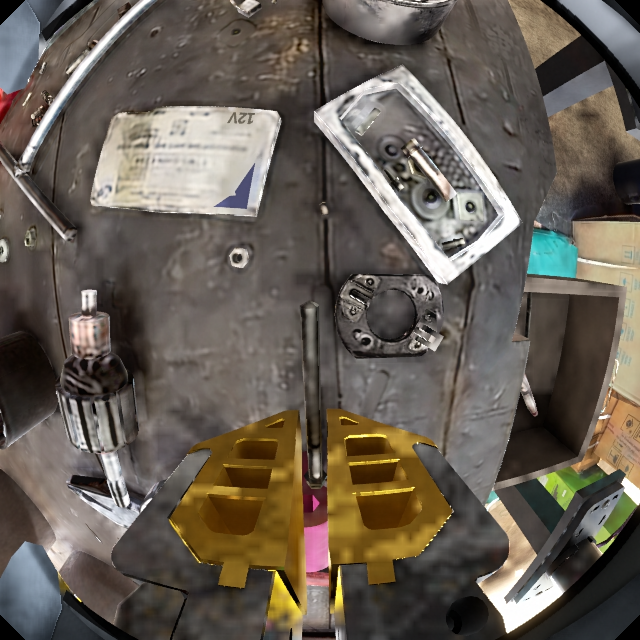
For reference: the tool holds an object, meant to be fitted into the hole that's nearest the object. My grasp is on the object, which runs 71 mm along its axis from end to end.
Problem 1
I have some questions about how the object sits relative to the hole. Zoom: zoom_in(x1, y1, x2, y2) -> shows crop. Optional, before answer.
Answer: zoom_in(260, 400, 380, 520)
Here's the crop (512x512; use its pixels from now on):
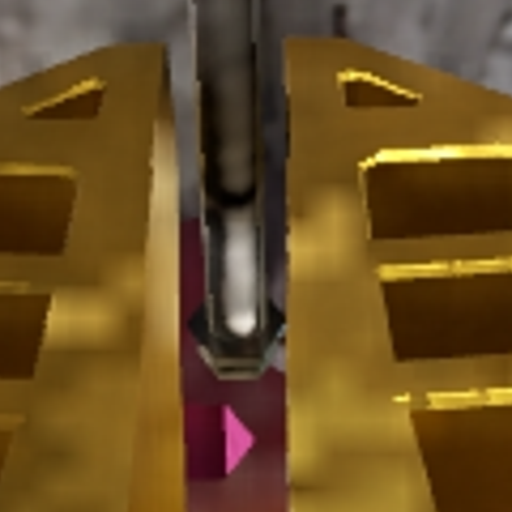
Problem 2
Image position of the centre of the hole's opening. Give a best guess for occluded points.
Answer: (193, 440)
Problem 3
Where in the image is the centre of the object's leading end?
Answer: (238, 352)
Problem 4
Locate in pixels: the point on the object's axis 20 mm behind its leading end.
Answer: (231, 202)
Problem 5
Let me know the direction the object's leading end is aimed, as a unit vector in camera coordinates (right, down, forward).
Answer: [0.02, 0.93, 0.37]
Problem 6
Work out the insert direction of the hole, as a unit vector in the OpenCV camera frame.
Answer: [0.01, 0.98, 0.21]
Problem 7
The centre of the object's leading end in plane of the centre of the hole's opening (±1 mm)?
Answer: No
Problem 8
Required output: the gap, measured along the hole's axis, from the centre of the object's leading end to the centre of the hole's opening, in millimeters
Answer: 10
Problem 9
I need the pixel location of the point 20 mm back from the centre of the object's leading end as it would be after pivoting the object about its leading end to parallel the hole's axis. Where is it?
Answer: (233, 175)
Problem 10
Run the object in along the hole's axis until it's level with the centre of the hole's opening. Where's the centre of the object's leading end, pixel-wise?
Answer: (241, 428)
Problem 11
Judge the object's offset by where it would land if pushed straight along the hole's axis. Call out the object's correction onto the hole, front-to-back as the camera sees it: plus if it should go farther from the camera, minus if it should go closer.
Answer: -1 mm
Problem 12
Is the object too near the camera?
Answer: No
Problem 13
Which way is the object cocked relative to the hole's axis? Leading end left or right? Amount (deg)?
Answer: 1° right
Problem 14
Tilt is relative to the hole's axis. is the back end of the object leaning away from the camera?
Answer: no
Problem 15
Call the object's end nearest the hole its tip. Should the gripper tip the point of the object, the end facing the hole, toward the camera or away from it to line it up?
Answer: Toward the camera
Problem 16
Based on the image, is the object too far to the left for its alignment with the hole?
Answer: No
